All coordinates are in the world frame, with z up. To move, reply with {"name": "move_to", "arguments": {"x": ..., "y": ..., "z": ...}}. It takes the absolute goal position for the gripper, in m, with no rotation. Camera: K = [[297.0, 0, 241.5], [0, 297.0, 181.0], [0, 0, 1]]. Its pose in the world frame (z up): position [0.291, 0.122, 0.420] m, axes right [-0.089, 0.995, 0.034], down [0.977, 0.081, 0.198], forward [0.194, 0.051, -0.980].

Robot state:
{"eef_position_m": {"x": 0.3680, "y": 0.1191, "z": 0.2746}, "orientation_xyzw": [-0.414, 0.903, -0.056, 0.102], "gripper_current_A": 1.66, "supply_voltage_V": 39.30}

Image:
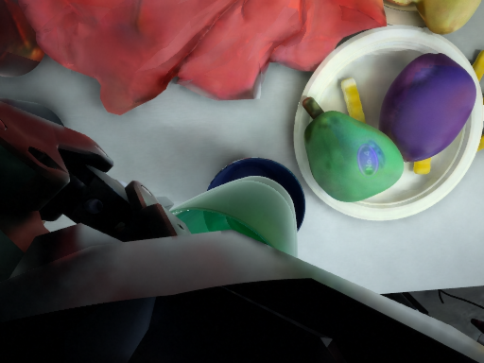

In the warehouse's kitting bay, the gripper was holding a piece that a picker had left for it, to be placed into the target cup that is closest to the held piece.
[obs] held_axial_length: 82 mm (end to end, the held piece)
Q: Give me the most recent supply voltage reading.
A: 39.30 V
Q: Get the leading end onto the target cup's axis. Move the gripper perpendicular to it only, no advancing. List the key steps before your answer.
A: Now at {"x": 0.3680, "y": 0.1191, "z": 0.2746}
Move by {"x": 0.0047, "y": -0.0010, "z": 0.0000}
x: 0.3680 + 0.0047 = 0.3727
y: 0.1191 - 0.0010 = 0.1181
z: 0.2746 + 0.0000 = 0.2746
So: {"name": "move_to", "arguments": {"x": 0.3727, "y": 0.1181, "z": 0.2746}}
